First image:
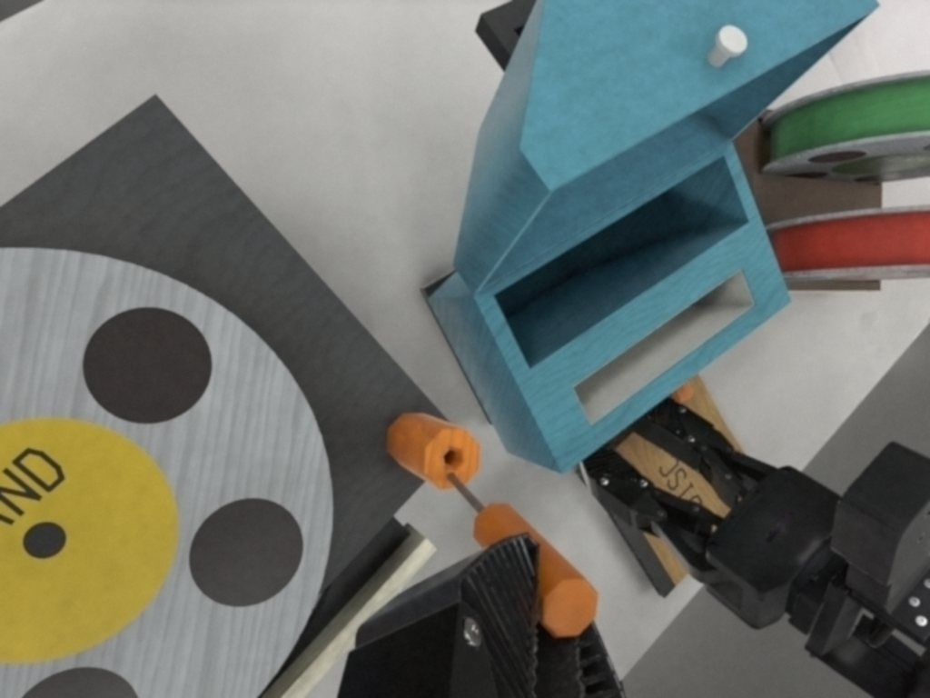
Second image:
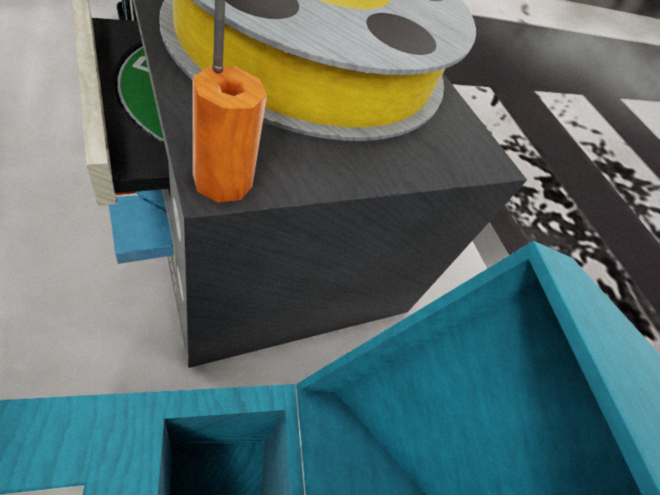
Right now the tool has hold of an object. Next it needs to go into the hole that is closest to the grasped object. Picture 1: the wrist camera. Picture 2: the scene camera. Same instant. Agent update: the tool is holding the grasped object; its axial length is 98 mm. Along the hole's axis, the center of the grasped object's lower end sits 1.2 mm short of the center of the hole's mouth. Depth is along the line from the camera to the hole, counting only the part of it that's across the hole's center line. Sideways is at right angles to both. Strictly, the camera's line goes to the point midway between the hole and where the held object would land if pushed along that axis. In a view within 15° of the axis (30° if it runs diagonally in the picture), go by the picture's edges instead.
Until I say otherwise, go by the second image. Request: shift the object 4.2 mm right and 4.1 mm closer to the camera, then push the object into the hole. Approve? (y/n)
No. Tilt the object's rear end 8° closer to the camera, pivoting on its leading end. Then make that move, and slide it straight in.
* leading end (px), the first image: [450, 475]
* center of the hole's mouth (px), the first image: [452, 458]
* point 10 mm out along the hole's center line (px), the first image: [464, 464]
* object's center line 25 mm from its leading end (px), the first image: [471, 498]
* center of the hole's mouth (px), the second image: [230, 86]
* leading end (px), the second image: [217, 73]
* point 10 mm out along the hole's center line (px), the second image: [232, 57]
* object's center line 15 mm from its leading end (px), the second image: [219, 24]
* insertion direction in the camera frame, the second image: [-0.26, 0.57, 0.78]
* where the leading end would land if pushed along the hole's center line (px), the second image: [217, 76]
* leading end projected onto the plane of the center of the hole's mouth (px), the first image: [448, 474]
